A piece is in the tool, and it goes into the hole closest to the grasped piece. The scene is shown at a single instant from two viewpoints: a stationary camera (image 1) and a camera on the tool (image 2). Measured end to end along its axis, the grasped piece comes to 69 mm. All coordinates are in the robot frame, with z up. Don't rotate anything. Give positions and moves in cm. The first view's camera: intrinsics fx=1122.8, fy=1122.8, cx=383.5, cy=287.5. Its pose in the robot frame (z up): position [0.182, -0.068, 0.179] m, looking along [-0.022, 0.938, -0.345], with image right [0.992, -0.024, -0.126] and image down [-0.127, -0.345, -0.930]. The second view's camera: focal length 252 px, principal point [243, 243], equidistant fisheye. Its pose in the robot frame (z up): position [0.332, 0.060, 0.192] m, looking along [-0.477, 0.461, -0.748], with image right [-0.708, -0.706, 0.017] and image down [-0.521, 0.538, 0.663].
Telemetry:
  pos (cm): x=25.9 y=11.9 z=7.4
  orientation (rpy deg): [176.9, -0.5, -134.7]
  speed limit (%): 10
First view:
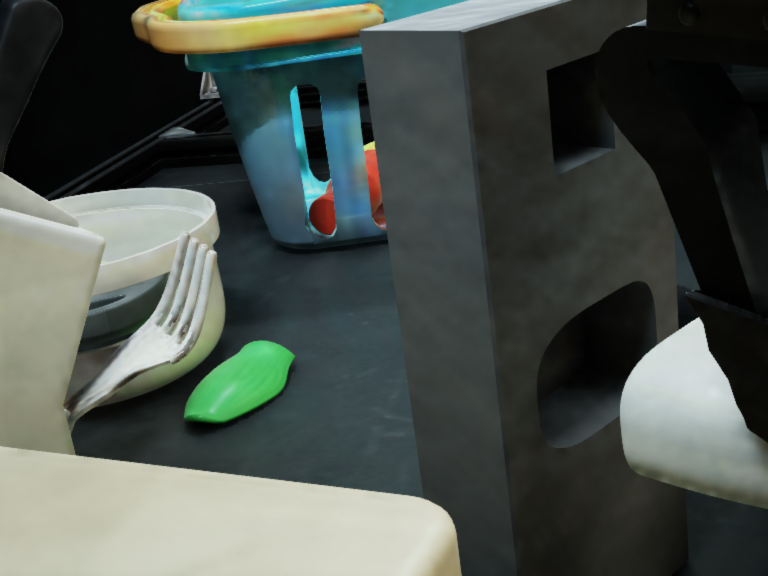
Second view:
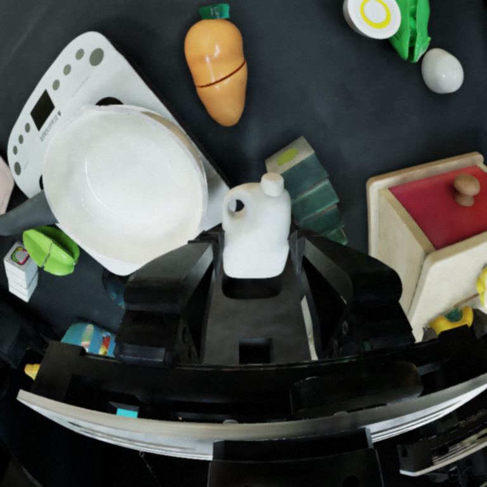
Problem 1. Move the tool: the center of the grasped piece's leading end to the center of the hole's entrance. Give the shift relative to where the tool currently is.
x=-1.3 y=1.4 z=0.2

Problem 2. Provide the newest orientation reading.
[176.9, -0.5, -134.7]
